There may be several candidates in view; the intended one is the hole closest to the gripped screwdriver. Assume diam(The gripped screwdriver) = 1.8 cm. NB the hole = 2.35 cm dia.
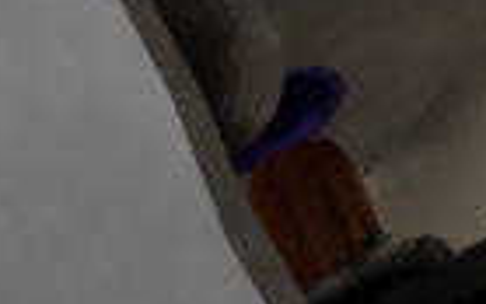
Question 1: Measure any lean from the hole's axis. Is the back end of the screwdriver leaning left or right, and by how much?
Left, 7°

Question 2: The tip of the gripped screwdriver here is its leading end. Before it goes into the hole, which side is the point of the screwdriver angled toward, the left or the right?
It's angled toward the right.

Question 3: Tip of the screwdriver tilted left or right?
Right

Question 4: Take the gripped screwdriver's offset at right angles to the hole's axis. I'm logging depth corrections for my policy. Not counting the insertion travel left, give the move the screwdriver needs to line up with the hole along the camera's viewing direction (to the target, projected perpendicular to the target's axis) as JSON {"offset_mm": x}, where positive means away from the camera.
{"offset_mm": -4.3}

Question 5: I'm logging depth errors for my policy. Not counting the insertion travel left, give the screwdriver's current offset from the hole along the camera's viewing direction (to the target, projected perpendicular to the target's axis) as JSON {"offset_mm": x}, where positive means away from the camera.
{"offset_mm": 4.3}
